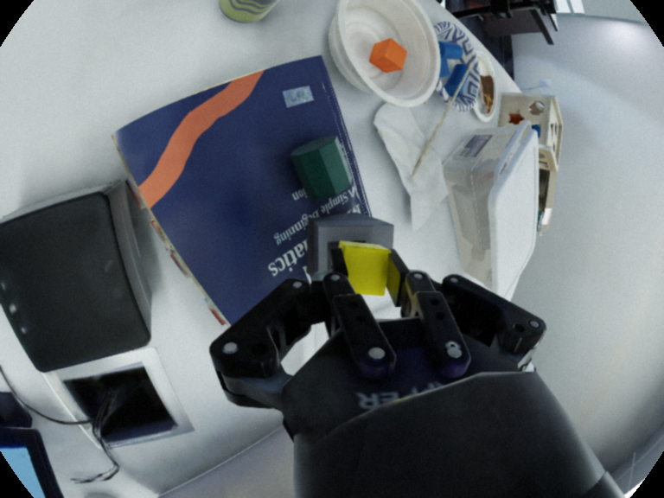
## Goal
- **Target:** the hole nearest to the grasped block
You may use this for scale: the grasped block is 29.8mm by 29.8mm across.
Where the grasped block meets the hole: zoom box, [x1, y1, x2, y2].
[300, 220, 400, 320]
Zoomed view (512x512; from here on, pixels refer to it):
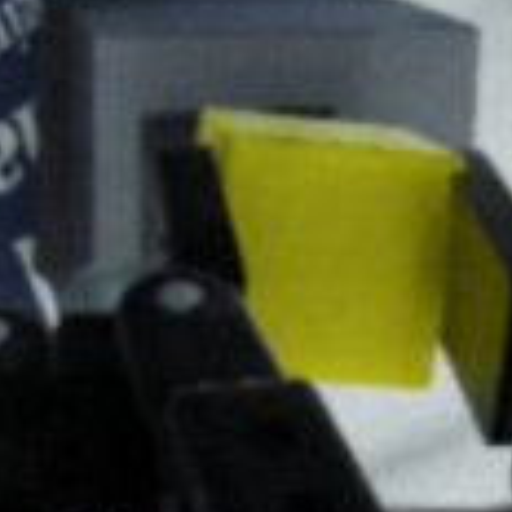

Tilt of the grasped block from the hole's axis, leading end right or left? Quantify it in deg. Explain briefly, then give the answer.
Leading end at (291, 221)
20 mm back along its center line: (319, 250)
If it were straight, that would be at (331, 265)
The difference has a component of 12.7 px left
At about 7.53 px/mm, that's 12.7 / 7.53 = 1.7 mm
Its tail end leans asin(1.7 / 20) = 5° that way, so its leading end points right
Answer: 5° right

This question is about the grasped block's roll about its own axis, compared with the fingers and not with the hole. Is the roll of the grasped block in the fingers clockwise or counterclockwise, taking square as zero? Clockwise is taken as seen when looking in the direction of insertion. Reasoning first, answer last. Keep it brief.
Across its leading end, its midline runs from (278, 322) to (305, 117)
Square in the fingers, that would run from (290, 322) to (292, 116)
So it's rolled about 7° clockwise
Answer: Clockwise

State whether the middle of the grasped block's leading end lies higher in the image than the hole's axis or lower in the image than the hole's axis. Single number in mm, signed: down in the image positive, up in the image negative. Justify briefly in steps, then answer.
Leading end at (291, 221), hole at (237, 207)
Gap along the axis ≈ 19.0 mm
Pushed straight in, it lands at (260, 186)
Its miss has a component of 19.8 px up in the image
Scale that way ≈ 6.23 px/mm
Offset = 19.8 / 6.23 = 3.2 mm
Answer: -3.2

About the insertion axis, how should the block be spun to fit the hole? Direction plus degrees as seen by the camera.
CCW 7°

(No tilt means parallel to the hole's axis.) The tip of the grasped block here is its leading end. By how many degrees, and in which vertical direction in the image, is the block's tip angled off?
6° down

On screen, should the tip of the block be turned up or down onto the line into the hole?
up
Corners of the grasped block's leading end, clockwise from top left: (200, 105), (407, 128), (378, 330), (175, 313)
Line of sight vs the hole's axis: 20°
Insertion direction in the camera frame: [-0.17, -0.23, 0.96]
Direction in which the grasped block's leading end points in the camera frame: [-0.08, -0.13, 0.99]
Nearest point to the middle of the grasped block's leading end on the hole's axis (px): (267, 243)
